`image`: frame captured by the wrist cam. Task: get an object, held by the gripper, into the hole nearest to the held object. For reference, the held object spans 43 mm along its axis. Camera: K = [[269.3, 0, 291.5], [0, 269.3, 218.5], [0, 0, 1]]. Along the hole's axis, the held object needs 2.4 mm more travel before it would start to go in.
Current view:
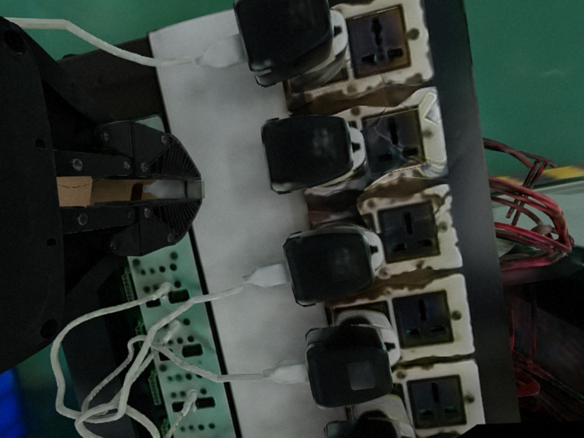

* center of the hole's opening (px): [136, 197]
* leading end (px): [144, 188]
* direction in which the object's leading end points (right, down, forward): [-0.99, -0.03, 0.12]
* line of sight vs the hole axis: 59.4 degrees
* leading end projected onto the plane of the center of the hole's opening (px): [141, 187]
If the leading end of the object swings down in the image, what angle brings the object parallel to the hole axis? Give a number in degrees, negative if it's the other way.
-11.9
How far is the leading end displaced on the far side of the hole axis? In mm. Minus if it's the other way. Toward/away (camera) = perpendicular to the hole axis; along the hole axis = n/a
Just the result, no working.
3.1
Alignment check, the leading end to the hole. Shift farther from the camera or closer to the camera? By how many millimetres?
closer, 3.1 mm
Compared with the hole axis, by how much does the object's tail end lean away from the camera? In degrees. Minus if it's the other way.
-7.2
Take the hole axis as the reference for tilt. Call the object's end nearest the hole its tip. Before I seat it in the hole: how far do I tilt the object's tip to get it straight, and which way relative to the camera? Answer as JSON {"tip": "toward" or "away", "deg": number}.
{"tip": "toward", "deg": 7.2}
